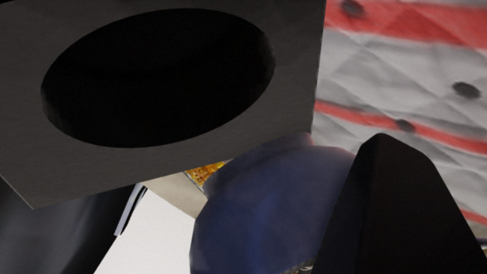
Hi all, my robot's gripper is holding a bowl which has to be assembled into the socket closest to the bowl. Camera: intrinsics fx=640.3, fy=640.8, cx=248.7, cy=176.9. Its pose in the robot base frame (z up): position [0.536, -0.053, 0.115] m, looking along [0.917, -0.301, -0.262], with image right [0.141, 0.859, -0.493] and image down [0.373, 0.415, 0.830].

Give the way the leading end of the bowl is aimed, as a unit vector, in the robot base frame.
[-0.20, -0.80, -0.56]

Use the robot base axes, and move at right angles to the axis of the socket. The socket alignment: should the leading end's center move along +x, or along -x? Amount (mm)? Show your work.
Move right ≈ -12.4 mm, along [0.07, 0.71, -0.70]
Move farther from the camera ≈ -3.3 mm, along [1.00, -0.05, 0.05]
x: -12.4 × 0.07 + -3.3 × 1.0 = -4.2 mm
Answer: -x, 4.2 mm

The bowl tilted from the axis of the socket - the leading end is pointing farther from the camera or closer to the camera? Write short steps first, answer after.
If it were straight, the bowl would be seen about 66° from end-on
It's seen about 77° from end-on
Its tail end leans 77 - 66 = 11° farther from the camera, so its leading end points closer to the camera
Answer: Closer

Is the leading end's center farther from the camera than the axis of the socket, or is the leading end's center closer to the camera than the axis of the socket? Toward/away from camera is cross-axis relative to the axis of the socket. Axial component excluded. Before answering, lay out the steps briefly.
Leading end at (256,162), socket at (162,88)
Gap along the axis ≈ 17.2 mm
Pushed straight in, it lands at (232,80)
Its miss has a component of 9.9 px farther from the camera
Scale that way ≈ 3.05 px/mm
Offset = 9.9 / 3.05 = 3.2 mm
Answer: Farther

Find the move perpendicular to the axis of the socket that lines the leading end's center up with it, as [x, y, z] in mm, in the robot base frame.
[-4.2, -8.6, 8.6]

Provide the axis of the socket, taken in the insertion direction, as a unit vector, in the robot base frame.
[0.00, -0.71, -0.71]

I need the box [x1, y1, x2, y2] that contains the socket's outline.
[40, 8, 275, 148]

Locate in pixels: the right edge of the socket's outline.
(275,58)

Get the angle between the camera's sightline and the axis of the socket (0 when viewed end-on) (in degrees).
57°

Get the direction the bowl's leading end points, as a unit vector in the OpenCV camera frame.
[-0.44, -0.88, 0.20]

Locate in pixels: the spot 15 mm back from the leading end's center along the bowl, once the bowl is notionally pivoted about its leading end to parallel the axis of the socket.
(280,243)
